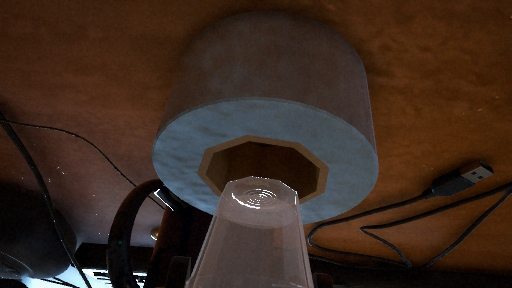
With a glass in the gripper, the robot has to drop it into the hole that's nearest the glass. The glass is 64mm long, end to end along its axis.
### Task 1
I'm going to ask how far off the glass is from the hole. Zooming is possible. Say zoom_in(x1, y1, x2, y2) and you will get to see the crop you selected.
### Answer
zoom_in(130, 28, 390, 288)
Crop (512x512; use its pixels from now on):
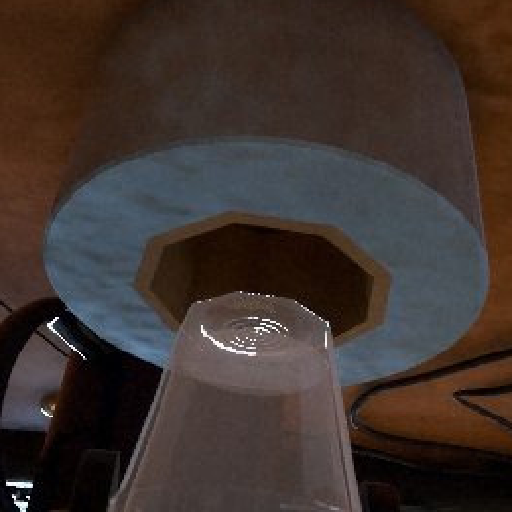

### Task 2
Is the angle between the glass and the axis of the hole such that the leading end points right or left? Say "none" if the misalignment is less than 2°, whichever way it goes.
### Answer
none

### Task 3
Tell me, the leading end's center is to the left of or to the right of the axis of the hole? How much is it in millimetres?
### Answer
0 mm

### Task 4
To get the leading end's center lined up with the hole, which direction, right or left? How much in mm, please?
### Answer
0 mm

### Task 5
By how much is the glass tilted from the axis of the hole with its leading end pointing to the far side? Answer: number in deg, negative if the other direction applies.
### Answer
-2.1

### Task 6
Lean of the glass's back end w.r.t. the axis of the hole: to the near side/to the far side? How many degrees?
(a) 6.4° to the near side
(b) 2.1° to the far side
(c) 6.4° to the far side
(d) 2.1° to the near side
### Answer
b

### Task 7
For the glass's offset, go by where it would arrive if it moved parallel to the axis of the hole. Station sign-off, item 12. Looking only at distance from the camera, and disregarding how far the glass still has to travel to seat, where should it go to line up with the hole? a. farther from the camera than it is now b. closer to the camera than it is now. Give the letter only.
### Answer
b

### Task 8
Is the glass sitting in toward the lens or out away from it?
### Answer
out

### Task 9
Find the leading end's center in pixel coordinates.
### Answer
x=255, y=329

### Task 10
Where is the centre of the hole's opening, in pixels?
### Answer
x=261, y=294

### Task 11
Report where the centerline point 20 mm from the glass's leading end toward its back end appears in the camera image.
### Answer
x=247, y=416

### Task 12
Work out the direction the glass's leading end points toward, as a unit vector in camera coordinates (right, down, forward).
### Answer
[0.09, -0.81, 0.58]

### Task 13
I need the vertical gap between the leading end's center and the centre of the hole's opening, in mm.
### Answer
2

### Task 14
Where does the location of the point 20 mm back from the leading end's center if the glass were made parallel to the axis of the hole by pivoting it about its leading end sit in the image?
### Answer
x=247, y=414

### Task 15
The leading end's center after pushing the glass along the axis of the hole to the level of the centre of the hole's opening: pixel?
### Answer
x=256, y=322
